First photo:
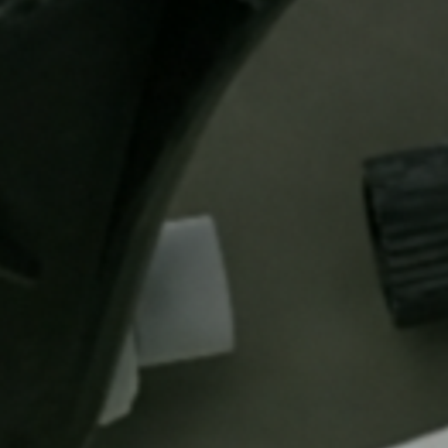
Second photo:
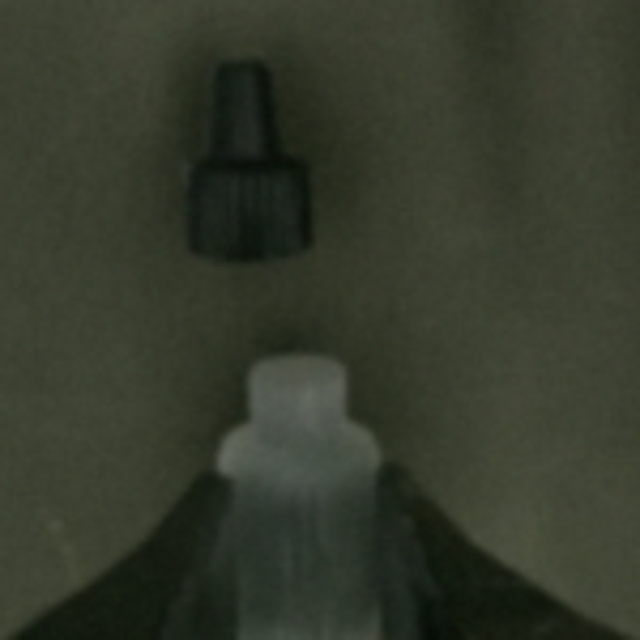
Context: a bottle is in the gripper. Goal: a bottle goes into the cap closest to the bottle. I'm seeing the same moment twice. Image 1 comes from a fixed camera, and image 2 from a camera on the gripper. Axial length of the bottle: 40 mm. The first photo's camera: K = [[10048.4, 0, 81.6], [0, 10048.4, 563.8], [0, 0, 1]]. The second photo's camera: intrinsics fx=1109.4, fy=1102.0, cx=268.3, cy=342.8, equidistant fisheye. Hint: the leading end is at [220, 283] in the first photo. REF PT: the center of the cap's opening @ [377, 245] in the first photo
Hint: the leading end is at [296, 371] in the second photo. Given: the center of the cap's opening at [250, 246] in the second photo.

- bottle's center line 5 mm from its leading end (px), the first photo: [164, 293]
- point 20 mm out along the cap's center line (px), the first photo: [156, 290]
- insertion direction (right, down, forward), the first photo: [0.98, -0.20, 0.05]
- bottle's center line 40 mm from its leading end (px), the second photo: [303, 634]
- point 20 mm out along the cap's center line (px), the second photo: [258, 391]
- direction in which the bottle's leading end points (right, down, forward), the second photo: [-0.03, -0.94, -0.33]
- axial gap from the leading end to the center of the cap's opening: 14.8 mm
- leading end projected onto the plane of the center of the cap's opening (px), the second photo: [292, 258]
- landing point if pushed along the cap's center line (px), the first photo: [386, 249]

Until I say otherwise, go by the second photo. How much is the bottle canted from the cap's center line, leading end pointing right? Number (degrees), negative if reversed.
0.5

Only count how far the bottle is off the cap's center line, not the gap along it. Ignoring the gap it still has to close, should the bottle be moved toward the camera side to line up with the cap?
No

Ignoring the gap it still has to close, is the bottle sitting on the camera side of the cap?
Yes

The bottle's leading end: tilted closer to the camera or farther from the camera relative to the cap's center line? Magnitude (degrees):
farther, 2.1 degrees
